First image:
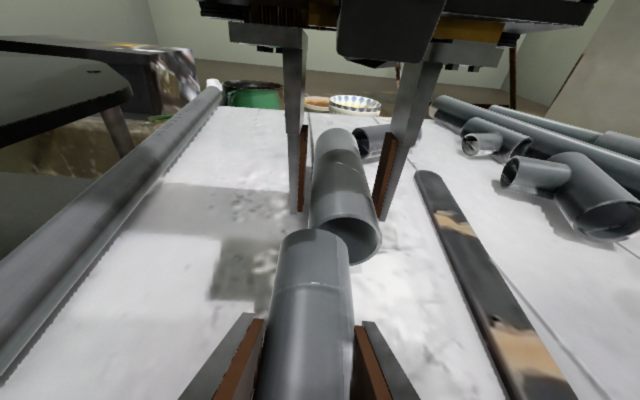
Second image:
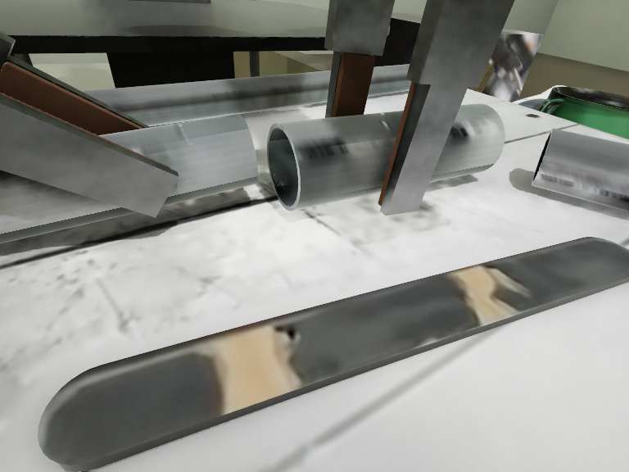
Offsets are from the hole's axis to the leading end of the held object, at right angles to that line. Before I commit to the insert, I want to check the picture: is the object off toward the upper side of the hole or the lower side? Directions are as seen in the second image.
It's off toward the upper side in the picture.
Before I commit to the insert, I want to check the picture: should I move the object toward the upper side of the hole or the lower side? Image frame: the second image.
Move it toward the lower side in the picture.
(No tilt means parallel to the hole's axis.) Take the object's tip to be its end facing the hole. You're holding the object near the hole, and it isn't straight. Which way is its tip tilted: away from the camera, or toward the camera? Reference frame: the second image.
toward
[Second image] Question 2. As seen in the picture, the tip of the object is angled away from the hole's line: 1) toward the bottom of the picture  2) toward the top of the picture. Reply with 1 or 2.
2
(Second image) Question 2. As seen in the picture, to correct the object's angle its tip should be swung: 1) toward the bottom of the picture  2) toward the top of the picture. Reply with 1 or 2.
1
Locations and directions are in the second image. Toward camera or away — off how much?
10 mm away from the camera.
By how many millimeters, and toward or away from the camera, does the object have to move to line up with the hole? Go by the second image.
10 mm toward the camera.
